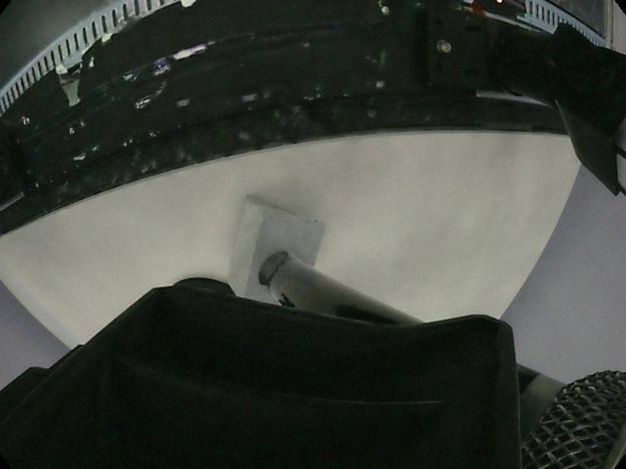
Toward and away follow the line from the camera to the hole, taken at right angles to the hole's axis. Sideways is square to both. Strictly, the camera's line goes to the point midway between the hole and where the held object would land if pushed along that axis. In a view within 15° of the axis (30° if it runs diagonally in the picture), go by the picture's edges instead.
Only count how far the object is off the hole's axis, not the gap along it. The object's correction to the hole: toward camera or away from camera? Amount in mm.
Toward camera, 4.1 mm.
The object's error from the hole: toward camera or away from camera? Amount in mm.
Away from camera, 4.1 mm.
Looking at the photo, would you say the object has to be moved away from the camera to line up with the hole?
No
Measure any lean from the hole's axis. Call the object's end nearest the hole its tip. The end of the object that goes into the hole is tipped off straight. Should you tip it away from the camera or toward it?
toward
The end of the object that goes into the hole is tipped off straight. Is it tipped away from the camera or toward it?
away
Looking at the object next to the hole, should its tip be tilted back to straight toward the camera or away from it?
Its tip should be tilted back toward the camera.
